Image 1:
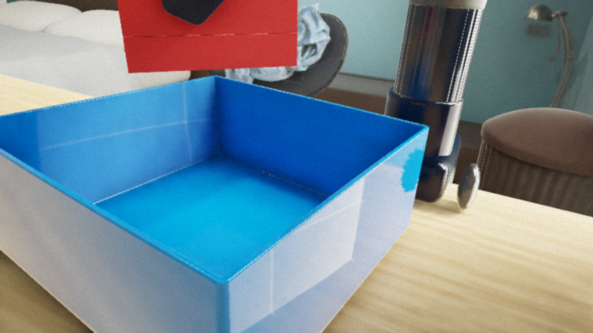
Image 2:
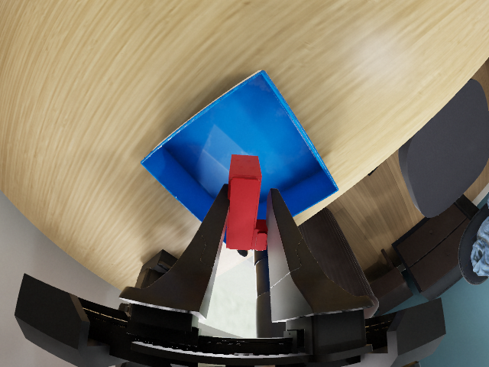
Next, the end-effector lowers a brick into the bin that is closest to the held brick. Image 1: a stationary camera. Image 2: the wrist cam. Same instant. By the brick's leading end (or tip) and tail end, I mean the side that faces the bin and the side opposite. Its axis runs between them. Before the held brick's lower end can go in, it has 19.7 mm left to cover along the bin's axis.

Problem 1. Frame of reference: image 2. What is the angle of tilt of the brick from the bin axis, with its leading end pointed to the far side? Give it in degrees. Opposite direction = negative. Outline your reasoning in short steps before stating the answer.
If it were straight, the brick would be seen about 32° from end-on
It's seen about 29° from end-on
Its tail end leans 32 - 29 = 3° to the near side, so its leading end points to the far side
Answer: 3
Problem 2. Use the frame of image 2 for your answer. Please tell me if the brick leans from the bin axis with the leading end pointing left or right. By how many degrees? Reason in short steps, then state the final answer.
Leading end at x=242, y=190
30 mm back along its center line: x=242, y=217
If it were straight, that would be at x=241, y=220
The difference has a component of 0.2 px right
At about 1.91 px/mm, that's 0.2 / 1.91 = 0.1 mm
Its tail end leans asin(0.1 / 30) = 0° that way
Answer: 0 degrees
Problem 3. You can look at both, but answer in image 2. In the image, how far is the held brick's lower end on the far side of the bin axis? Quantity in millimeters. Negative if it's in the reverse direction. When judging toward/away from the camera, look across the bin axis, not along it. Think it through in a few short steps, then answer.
Image 2: leading end at x=242, y=190, bin at x=242, y=176
Image 1: leading end at x=214, y=64, bin at x=216, y=125
Let g be the gap along the axis, d the offset away from image 2's camera, and s the offset to the right in image 2
s ≈ -0.5 mm
In image 2 it looks 9.0 mm out along the axis: 0.47 g + 0.88 d = 9.0
In image 1 it looks 18.5 mm out along the axis: 0.95 g + 0.05 d + 0.31 s = 18.5
Solving: g = 19.7 mm, d = -0.3 mm
Answer: -0.3
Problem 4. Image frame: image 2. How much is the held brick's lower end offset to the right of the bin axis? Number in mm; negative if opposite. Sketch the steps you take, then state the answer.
Leading end at x=242, y=190, bin at x=242, y=176
Gap along the axis ≈ 19.7 mm
Pushed straight in, it lands at x=242, y=175
Its miss has a component of 0.7 px left
Scale that way ≈ 1.39 px/mm
Offset = 0.7 / 1.39 = 0.5 mm
Answer: -0.5
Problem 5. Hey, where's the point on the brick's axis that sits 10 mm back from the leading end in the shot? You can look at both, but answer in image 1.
x=212, y=30
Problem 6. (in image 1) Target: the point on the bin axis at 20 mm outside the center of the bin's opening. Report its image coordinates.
x=215, y=63
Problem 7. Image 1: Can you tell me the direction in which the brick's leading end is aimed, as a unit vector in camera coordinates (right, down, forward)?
[-0.01, 0.91, 0.42]
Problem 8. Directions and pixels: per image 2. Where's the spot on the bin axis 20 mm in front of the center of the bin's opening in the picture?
x=242, y=191
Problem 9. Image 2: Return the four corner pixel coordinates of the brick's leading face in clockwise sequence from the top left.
x=231, y=154, x=258, y=155, x=251, y=221, x=228, y=219
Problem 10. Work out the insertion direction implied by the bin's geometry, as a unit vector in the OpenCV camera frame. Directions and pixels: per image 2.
[-0.01, -0.50, 0.87]
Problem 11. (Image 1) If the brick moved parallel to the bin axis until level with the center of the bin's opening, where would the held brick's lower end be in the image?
x=215, y=126
